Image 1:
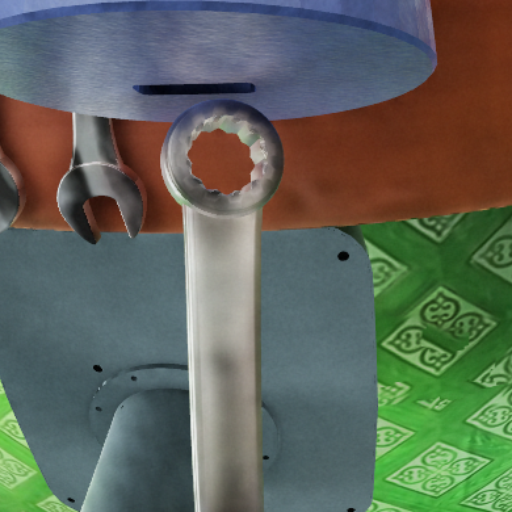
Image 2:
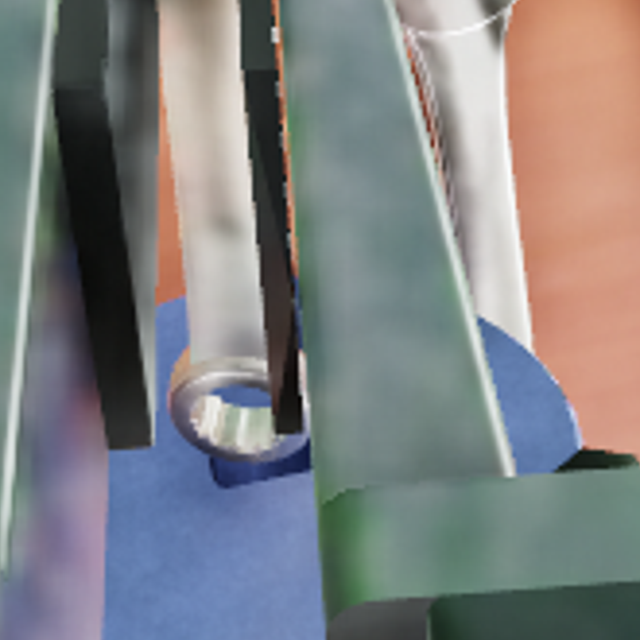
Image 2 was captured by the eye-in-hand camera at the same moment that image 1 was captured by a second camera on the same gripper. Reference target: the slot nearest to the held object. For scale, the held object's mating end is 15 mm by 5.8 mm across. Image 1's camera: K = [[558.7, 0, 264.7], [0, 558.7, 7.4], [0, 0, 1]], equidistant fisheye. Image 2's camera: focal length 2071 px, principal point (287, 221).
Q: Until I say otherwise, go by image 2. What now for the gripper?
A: Tilt the held object's tail end 7.3° away from the viewer, pivoting on its leading end. Roll it 18.8° anticlockwise, as seen from its tail end. Shift the held object 3.5 mm to the right. Then guide it straight in.
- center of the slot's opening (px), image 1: (194, 89)
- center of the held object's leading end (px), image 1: (222, 102)
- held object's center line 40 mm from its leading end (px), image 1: (228, 422)
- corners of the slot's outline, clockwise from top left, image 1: (128, 85), (253, 82), (257, 92), (142, 95)
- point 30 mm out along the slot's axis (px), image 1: (196, 324)
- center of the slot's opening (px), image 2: (285, 454)
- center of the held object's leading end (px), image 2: (249, 446)
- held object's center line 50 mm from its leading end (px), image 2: (205, 64)
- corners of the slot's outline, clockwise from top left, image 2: (204, 449), (351, 418), (367, 459), (216, 490)
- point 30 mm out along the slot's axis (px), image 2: (260, 217)
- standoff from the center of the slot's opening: 1.7 mm
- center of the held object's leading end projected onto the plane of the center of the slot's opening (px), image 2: (251, 459)
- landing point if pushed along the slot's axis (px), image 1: (222, 89)
